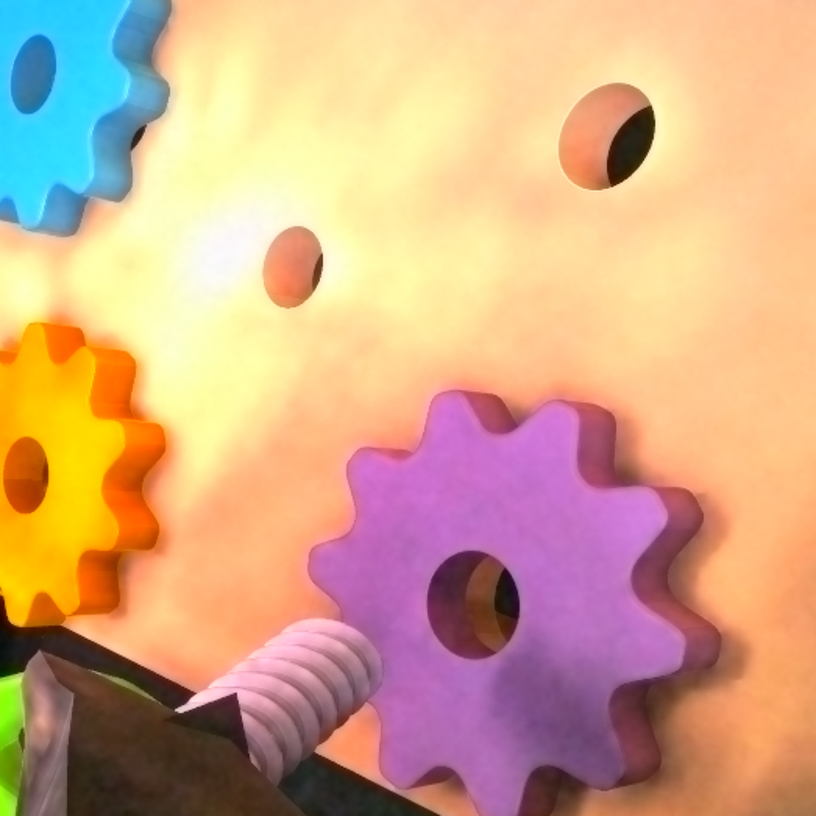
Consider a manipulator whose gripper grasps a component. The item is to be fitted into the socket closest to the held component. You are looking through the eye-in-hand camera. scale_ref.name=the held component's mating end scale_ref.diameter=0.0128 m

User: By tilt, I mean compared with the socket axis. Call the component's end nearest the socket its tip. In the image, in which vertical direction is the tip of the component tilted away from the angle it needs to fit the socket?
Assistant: Up

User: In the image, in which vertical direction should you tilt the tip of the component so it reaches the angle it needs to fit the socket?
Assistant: Down

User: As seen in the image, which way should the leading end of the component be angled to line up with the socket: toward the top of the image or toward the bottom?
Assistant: bottom

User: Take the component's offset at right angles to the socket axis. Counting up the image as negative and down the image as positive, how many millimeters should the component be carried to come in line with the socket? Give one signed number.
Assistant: -5.0 mm

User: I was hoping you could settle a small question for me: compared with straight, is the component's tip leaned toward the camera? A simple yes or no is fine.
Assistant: No

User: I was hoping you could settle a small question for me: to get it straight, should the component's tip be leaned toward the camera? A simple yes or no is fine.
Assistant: Yes

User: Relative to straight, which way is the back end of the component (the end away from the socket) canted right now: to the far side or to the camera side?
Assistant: Camera side

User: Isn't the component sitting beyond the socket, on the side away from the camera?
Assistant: Yes
